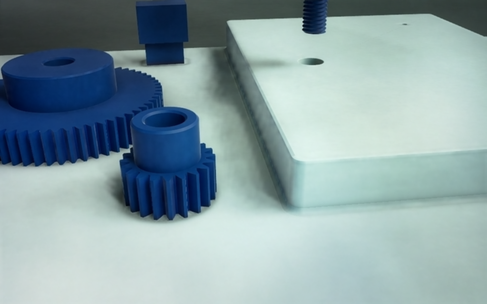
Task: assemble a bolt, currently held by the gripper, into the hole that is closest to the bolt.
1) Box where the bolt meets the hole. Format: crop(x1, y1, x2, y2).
crop(240, 0, 360, 120)
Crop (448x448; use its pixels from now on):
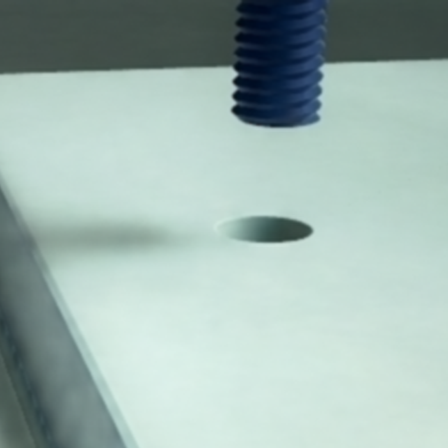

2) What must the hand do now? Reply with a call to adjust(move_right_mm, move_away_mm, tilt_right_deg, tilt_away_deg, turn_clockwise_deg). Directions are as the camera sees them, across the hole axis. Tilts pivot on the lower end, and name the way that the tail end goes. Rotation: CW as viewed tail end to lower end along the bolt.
adjust(-0.5, 3.9, 0, 1, 0)

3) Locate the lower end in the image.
(275, 117)

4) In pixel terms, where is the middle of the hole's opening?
(264, 228)

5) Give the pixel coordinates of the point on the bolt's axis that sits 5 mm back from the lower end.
(278, 62)

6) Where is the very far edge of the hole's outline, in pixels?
(264, 215)

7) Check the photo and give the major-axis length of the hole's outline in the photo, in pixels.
95 px

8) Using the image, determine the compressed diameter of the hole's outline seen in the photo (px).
26 px

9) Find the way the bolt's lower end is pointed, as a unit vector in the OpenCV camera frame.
[0.01, 0.89, 0.46]

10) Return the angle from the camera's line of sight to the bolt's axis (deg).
76.3°

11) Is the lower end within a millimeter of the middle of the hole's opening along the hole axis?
no

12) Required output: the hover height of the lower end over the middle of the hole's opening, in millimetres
11.5 mm

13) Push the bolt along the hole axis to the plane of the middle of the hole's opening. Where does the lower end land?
(268, 239)

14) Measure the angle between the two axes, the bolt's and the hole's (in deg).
0.9°
